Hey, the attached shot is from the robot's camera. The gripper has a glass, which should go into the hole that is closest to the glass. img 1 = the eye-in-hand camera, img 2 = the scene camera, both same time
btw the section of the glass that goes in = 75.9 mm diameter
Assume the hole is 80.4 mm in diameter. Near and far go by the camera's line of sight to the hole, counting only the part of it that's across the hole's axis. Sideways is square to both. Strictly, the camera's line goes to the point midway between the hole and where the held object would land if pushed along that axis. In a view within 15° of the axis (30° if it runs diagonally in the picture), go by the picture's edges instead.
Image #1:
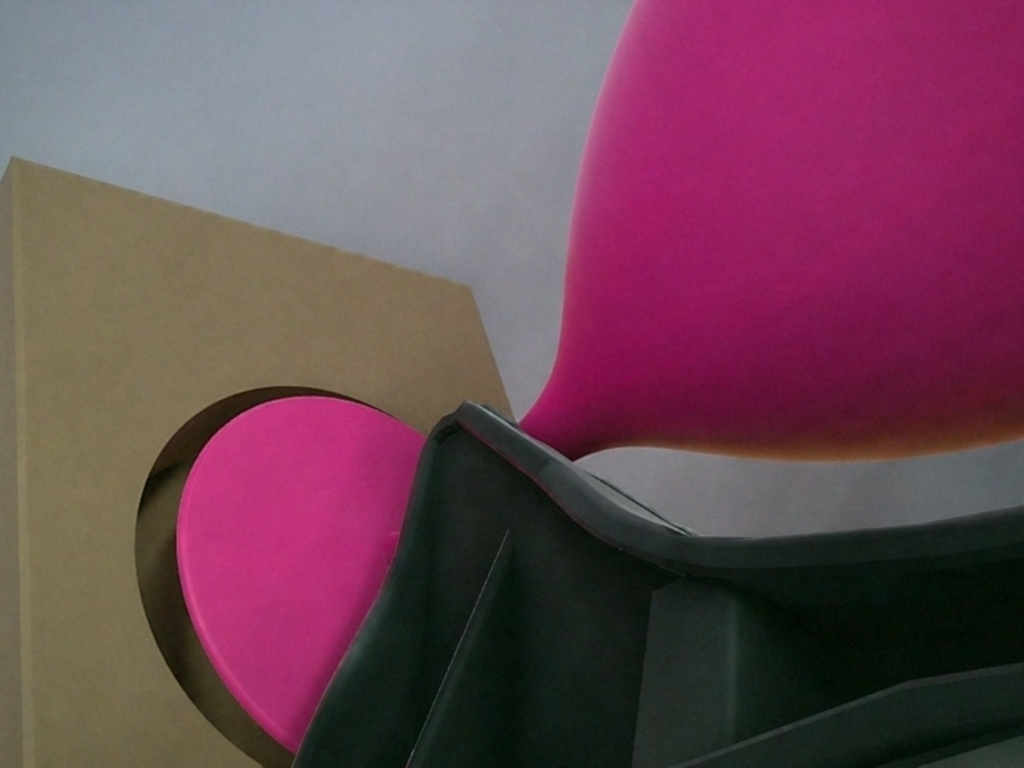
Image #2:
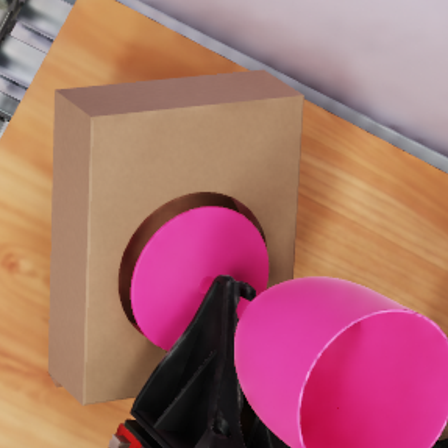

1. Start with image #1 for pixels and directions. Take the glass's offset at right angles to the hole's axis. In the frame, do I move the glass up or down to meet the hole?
up
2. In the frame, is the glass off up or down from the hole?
down
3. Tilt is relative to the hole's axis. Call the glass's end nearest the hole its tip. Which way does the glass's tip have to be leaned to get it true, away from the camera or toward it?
Away
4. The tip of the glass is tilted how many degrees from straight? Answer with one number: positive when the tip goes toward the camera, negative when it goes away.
+3.4°
